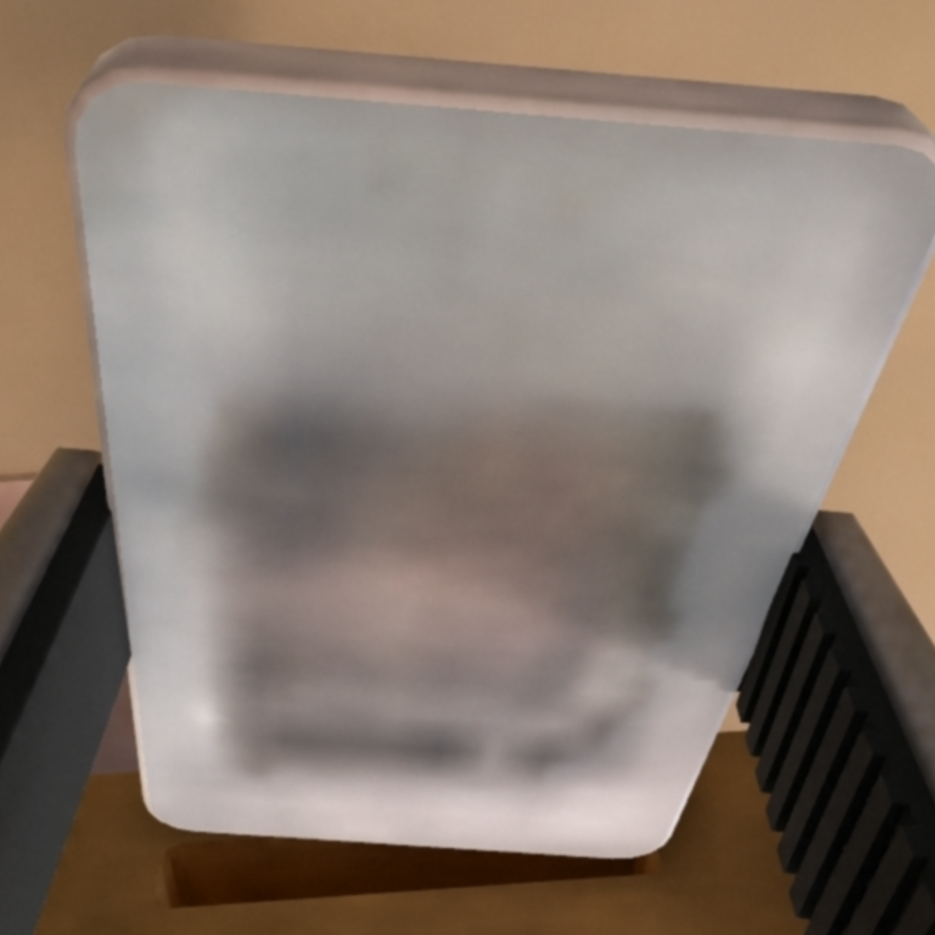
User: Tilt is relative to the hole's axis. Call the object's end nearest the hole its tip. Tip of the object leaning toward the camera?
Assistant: No
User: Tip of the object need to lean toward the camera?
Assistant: Yes
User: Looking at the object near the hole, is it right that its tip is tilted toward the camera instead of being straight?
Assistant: No
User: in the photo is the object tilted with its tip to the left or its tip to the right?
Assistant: left
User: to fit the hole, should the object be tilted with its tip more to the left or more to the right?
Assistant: right
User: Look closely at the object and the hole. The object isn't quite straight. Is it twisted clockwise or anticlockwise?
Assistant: clockwise
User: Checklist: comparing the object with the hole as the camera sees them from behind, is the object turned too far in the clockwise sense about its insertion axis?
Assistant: Yes
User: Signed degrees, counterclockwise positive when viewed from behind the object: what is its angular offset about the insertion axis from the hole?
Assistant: -5
